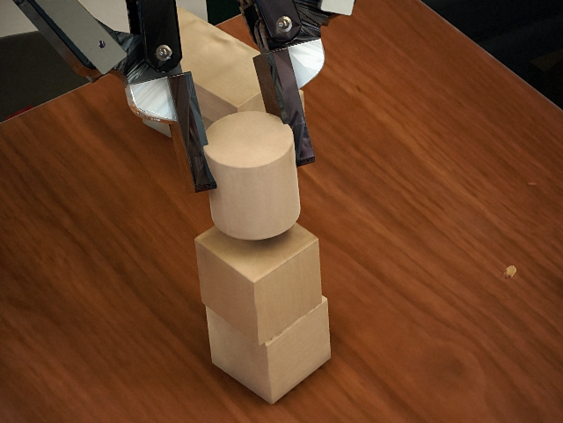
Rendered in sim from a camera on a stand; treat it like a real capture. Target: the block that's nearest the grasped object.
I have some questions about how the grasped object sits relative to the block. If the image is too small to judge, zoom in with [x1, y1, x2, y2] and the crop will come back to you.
[140, 100, 390, 350]
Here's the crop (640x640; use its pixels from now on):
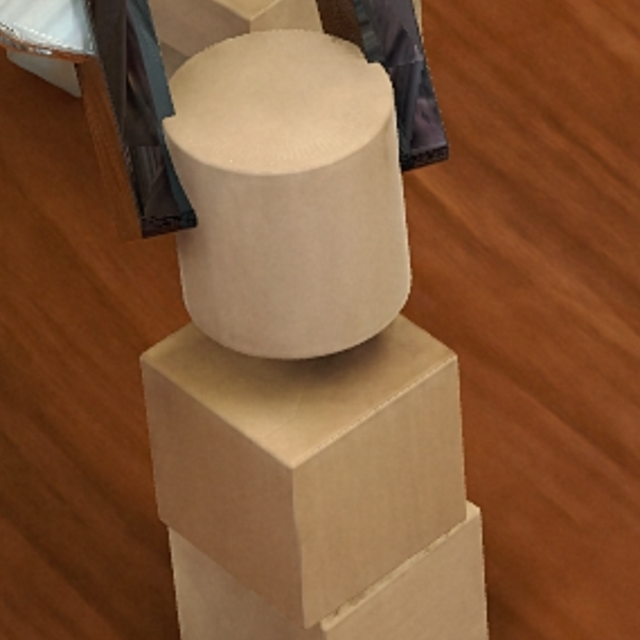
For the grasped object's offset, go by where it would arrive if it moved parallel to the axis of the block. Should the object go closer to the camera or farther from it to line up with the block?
Closer
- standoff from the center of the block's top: 8.3 mm
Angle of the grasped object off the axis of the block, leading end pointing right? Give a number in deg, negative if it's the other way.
1.1
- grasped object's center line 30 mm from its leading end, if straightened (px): (282, 104)
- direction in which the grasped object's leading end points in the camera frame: [0.07, 0.77, 0.64]
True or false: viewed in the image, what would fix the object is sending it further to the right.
False
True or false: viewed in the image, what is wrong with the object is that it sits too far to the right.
True
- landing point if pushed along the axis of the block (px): (301, 335)
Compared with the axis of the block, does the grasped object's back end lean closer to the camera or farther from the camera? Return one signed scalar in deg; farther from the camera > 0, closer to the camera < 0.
2.7
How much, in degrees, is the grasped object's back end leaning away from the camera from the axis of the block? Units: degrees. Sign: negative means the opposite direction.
2.7
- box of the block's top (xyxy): [135, 242, 462, 468]
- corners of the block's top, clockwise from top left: (135, 353), (305, 242), (462, 352), (290, 468)
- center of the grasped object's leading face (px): (297, 287)
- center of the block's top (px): (298, 353)
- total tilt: 2.9 degrees
